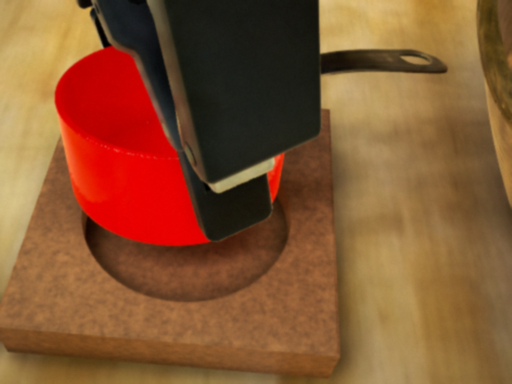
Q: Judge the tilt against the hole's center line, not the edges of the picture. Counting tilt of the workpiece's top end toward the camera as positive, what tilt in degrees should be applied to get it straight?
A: 12.3°

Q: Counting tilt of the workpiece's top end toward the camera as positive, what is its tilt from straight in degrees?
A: -12.3°

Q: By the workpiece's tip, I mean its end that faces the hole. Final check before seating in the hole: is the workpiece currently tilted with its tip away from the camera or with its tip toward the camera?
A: It is tilted with its tip 12.3° toward the camera.

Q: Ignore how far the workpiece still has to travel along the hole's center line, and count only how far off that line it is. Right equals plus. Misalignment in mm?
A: -3.8 mm

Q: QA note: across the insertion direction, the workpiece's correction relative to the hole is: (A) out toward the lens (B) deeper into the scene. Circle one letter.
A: A

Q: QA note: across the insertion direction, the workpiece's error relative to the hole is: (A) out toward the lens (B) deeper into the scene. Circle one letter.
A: B

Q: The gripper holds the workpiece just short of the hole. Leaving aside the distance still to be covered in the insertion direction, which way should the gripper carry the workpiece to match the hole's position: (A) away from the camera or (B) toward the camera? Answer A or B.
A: B
